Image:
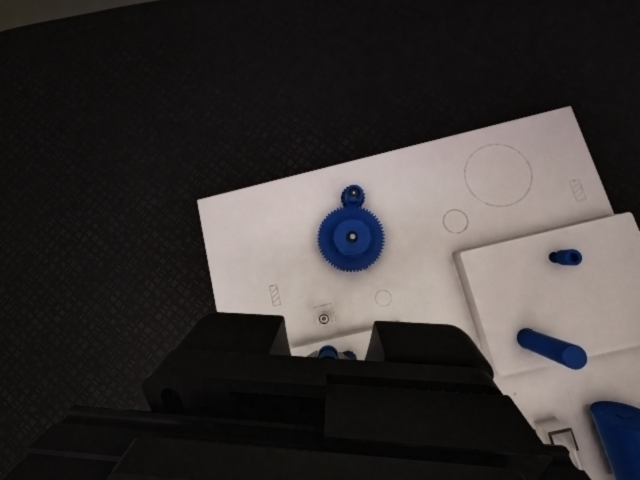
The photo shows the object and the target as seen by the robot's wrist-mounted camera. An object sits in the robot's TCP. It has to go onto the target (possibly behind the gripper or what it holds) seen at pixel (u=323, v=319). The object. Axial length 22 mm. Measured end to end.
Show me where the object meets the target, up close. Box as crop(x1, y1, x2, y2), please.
crop(280, 280, 380, 380)
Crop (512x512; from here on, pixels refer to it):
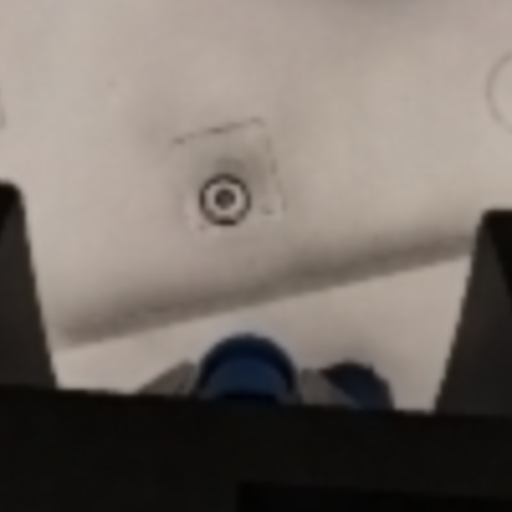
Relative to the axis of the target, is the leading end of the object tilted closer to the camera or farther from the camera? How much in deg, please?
Can't tell exactly from this view: somewhere between 31.0° closer and 22.0° farther. A closer look or another angle would help.
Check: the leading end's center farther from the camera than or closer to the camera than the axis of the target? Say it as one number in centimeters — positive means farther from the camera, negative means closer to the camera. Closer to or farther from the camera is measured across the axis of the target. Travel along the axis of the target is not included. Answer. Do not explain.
1.62
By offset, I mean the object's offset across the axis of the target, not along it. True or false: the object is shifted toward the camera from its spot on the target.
False
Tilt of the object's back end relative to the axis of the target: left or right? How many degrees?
Unclear from this view: somewhere between 12.0° left and 41.0° right. I'd look again from closer, or from another side.
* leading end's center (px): (247, 387)
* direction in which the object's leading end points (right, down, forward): [0.05, 0.07, 1.00]
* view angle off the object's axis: 23.8°
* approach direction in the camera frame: [0.05, 0.10, 0.99]
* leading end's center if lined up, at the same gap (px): (216, 262)
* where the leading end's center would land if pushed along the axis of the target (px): (249, 303)
